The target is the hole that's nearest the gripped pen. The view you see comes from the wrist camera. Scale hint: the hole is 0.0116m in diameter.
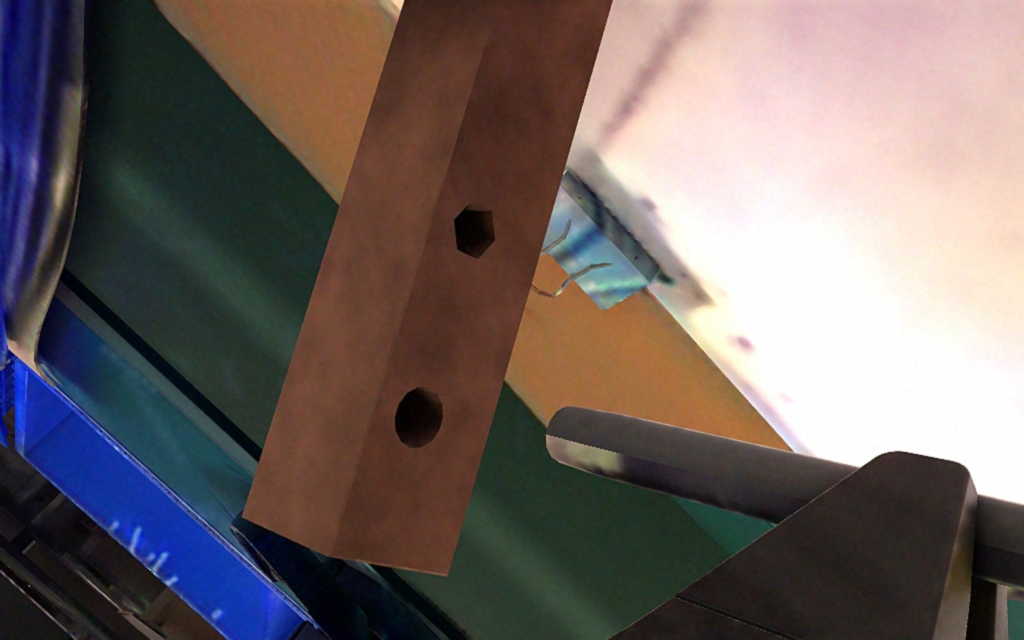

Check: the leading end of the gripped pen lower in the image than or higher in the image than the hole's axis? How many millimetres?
higher, 3.6 mm
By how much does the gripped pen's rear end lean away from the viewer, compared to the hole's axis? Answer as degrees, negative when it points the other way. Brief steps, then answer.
If it were straight, the gripped pen would be seen about 48° from end-on
It's seen about 44° from end-on
Its rear end leans 48 - 44 = 4° toward the viewer, so its leading end points away from the viewer
So: -4
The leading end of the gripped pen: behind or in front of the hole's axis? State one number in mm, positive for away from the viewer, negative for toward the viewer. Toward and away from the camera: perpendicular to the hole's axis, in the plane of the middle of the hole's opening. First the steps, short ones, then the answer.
Leading end at [562, 433], hole at [419, 417]
Gap along the axis ≈ 32.4 mm
Pushed straight in, it lands at [436, 402]
Its miss has a component of 12.8 px away from the viewer
Scale that way ≈ 4.04 px/mm
Offset = 12.8 / 4.04 = 3.2 mm
So: 3.2
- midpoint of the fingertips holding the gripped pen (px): [957, 505]
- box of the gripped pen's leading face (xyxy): [540, 405, 582, 461]
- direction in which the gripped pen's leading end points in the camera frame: [-0.64, -0.08, 0.76]
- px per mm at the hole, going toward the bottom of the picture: 5.4
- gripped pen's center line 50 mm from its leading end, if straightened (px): [837, 501]
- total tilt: 4°
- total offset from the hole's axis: 4.8 mm
